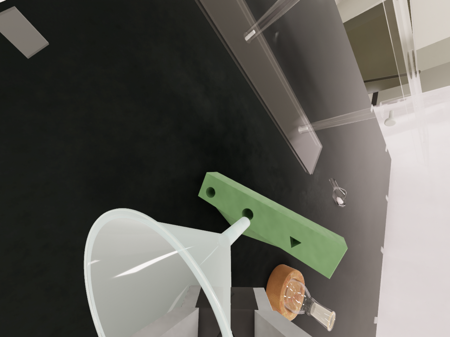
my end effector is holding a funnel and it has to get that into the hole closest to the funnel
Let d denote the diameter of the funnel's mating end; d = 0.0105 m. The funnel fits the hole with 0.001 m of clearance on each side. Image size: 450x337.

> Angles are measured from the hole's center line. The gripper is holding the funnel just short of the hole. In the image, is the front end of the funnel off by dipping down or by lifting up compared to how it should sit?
up
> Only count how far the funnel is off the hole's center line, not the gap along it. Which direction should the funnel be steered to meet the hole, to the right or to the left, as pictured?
It should be steered to the left.
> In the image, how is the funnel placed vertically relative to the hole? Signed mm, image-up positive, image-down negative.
-3.5 mm
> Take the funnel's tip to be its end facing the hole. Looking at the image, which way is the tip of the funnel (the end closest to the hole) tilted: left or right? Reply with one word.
right
